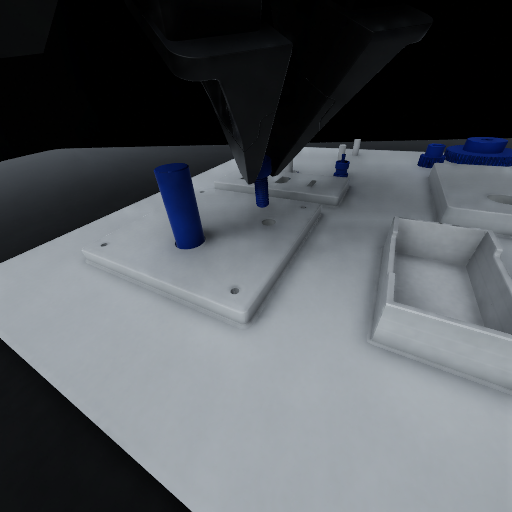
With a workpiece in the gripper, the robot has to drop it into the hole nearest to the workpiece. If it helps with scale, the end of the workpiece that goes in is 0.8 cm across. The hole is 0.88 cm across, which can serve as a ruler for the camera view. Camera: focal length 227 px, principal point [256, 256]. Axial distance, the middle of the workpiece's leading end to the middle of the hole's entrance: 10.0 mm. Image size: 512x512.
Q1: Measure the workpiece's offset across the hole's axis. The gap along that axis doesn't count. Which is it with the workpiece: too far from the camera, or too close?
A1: Too far from the camera, 5.2 mm.

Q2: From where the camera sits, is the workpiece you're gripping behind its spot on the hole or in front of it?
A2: Behind

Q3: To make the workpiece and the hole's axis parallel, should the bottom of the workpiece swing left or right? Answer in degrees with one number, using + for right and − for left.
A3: -1.4

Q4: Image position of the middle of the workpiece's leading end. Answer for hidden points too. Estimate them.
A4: [262, 204]

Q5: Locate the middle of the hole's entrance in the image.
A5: [268, 221]

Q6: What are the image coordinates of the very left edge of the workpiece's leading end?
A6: [256, 204]

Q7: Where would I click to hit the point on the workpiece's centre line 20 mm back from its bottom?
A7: [260, 173]

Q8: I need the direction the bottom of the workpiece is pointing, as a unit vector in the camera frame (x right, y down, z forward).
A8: [0.08, 0.70, 0.71]

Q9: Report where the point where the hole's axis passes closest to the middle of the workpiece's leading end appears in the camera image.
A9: [268, 207]

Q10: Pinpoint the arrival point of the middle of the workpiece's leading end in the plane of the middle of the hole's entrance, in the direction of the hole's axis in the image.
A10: [263, 218]
